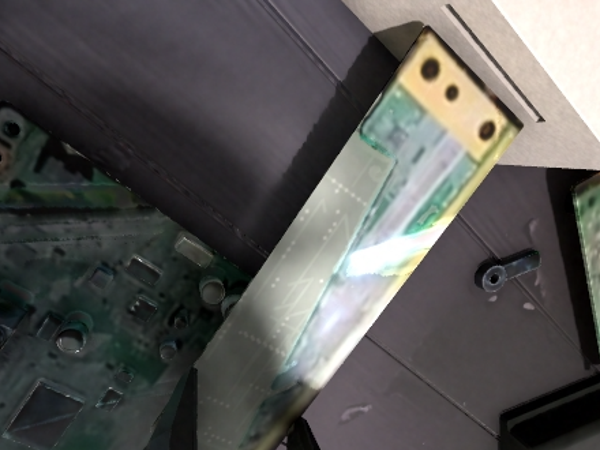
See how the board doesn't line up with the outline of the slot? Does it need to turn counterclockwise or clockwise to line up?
clockwise

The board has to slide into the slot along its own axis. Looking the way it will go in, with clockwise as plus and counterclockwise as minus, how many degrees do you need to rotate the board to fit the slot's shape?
+2°

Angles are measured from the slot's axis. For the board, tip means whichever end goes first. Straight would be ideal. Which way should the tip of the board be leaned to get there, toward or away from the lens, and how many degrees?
Away from the lens, 4°

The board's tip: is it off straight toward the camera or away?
Toward, by 4°.

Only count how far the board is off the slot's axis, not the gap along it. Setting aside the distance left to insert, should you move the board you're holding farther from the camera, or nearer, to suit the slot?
Nearer

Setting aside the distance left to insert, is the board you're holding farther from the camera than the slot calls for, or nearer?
Farther

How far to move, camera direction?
4 mm toward the camera.

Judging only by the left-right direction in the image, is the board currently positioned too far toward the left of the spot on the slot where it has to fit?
Yes
